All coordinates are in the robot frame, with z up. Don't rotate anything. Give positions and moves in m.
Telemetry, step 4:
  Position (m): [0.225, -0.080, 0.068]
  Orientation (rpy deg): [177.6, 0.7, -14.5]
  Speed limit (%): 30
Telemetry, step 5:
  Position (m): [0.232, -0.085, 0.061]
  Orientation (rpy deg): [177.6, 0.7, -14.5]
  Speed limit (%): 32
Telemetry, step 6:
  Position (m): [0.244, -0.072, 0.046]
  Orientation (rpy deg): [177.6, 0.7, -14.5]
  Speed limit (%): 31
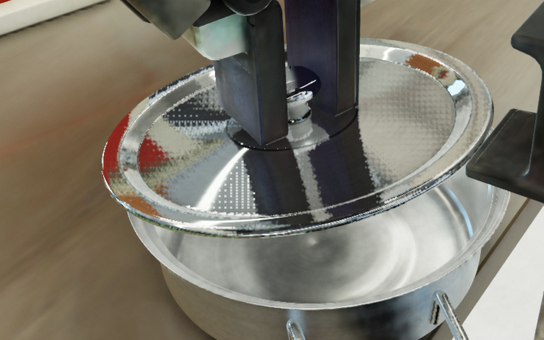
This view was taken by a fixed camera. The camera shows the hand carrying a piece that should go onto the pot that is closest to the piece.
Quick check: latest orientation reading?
[177.6, 0.7, -14.5]

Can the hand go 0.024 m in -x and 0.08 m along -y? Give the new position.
[0.220, -0.152, 0.046]

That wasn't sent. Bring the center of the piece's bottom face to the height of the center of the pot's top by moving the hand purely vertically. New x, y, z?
[0.244, -0.072, 0.035]
